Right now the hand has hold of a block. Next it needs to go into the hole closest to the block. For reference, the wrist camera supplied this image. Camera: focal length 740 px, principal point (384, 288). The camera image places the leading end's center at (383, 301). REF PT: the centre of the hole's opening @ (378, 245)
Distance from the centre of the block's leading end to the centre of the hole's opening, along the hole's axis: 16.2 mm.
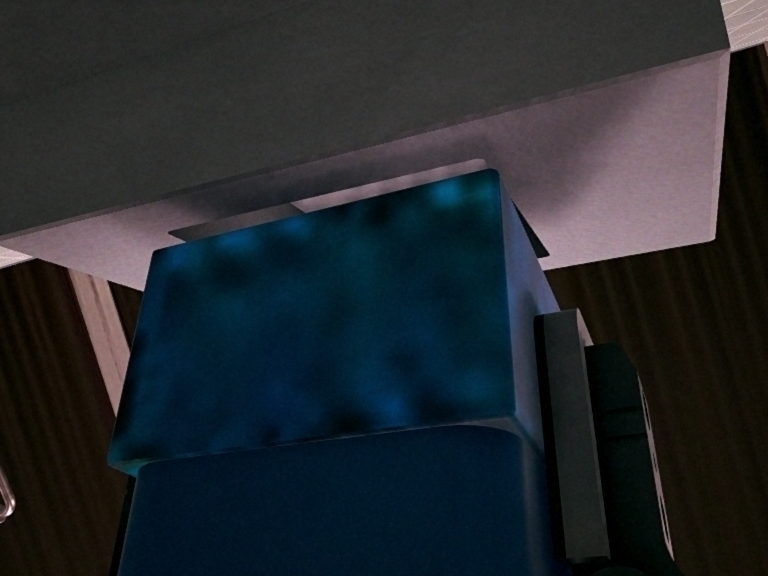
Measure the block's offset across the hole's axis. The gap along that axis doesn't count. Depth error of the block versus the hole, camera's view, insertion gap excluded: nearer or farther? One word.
nearer

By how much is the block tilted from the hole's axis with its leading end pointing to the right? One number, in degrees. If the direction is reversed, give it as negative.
5

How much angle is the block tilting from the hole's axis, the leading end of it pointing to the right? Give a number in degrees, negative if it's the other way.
5

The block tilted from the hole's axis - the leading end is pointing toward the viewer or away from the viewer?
away

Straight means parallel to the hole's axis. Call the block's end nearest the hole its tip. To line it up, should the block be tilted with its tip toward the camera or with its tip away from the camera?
Tilt it 16° with its tip toward the camera.
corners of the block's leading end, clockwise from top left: (149, 250), (496, 164), (576, 344), (314, 384)
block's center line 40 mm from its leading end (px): (377, 509)
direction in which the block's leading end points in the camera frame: [0.02, -0.86, 0.51]
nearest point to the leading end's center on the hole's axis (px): (384, 317)
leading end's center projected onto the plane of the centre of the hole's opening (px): (377, 223)
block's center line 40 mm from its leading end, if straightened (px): (399, 516)
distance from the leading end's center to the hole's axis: 13.7 mm
